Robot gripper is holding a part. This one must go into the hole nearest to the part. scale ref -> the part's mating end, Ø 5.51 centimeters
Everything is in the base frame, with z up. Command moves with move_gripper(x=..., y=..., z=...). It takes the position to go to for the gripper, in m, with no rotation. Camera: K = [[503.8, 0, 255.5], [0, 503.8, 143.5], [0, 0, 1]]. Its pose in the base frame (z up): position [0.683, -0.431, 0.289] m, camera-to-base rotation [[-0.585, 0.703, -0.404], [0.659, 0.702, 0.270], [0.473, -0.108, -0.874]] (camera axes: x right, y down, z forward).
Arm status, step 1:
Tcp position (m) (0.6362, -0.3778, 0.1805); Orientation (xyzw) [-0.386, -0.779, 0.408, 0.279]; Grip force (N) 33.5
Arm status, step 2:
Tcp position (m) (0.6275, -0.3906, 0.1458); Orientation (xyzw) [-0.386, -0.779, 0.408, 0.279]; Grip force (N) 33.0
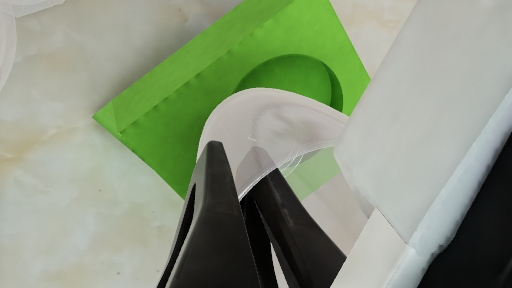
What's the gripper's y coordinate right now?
-0.3906

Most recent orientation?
[-0.386, -0.779, 0.408, 0.279]

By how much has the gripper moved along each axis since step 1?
(-0.0087, -0.0128, -0.0347)

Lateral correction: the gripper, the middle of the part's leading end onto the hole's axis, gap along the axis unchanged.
move_gripper(x=0.6117, y=-0.3855, z=0.1531)
